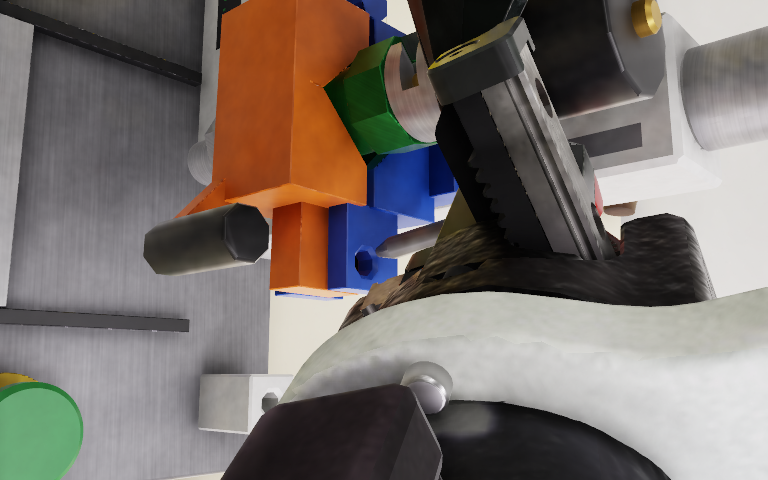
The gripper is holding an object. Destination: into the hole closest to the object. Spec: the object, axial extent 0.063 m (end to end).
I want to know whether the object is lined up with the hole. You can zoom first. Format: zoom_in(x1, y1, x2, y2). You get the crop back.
zoom_in(320, 170, 460, 310)
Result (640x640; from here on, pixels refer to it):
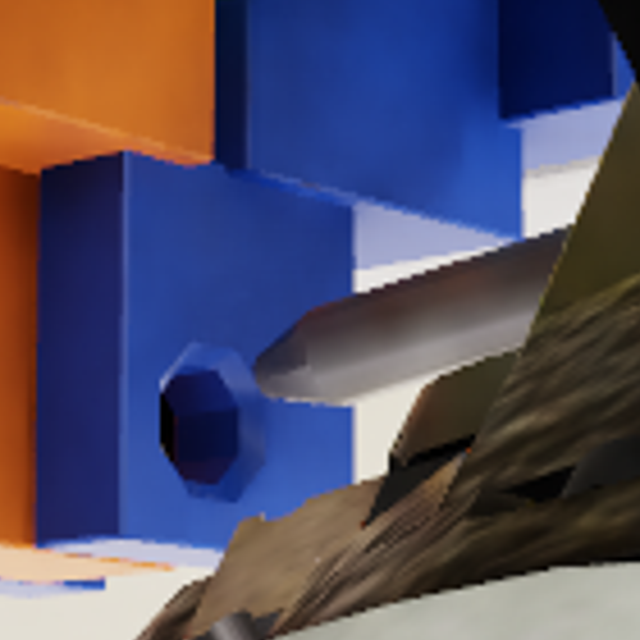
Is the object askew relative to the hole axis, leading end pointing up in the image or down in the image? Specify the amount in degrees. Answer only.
Down, 8.2 degrees
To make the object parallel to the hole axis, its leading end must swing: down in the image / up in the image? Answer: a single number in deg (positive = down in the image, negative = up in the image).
-8.2
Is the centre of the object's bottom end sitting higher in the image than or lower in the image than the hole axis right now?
Higher
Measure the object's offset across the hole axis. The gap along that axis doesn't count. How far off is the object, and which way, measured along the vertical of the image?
2 mm toward the top
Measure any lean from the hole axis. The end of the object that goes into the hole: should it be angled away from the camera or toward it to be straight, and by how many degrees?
Away from the camera, 14.2°
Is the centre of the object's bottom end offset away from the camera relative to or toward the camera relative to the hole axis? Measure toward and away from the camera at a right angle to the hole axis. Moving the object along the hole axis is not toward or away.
Away
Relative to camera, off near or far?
Far
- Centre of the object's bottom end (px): (261, 378)
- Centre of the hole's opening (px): (213, 423)
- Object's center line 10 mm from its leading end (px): (399, 334)
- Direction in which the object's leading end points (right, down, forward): [-0.86, 0.28, 0.44]
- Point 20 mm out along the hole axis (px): (464, 388)
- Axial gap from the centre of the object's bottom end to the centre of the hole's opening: 2 mm
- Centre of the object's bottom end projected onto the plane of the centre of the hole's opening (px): (233, 382)
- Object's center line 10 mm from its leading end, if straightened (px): (383, 360)
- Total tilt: 16.4 degrees
